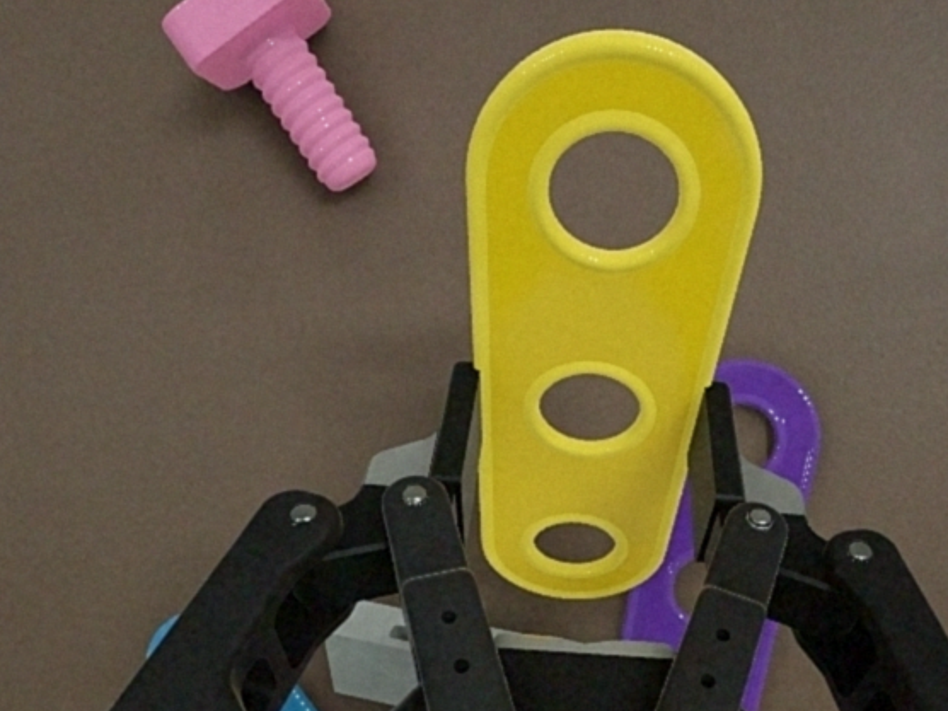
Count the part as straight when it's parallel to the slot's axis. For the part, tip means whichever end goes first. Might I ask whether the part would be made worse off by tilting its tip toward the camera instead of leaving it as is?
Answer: No
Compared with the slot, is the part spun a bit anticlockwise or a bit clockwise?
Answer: anticlockwise
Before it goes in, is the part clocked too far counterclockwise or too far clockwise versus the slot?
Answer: counterclockwise
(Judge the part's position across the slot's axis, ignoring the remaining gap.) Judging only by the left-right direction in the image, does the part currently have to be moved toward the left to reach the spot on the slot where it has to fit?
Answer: Yes
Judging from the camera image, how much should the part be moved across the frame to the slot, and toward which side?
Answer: 31.7 mm toward the left
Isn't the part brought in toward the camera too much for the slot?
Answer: Yes
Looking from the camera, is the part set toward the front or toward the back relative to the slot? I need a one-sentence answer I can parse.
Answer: It is set toward the front.
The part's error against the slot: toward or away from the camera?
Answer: Toward
